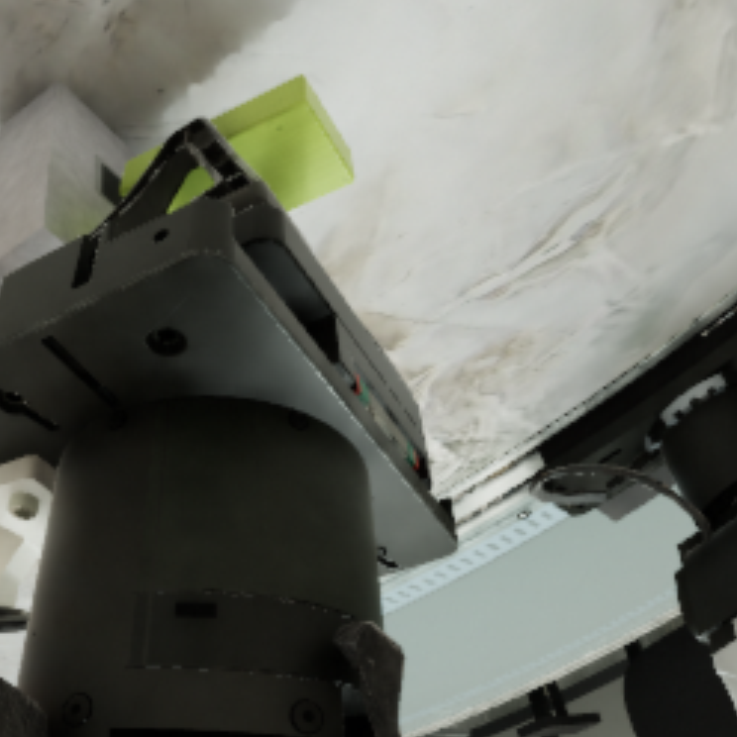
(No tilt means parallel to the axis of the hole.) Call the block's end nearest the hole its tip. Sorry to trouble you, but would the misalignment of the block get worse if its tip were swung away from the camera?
Yes
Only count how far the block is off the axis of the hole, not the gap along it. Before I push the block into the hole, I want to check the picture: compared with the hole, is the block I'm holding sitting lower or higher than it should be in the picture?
lower
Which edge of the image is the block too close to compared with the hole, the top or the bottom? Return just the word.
bottom
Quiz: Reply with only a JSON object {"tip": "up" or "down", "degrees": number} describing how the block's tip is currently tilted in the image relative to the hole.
{"tip": "up", "degrees": 8.3}
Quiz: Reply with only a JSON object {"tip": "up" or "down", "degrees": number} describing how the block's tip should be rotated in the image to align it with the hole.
{"tip": "down", "degrees": 8.3}
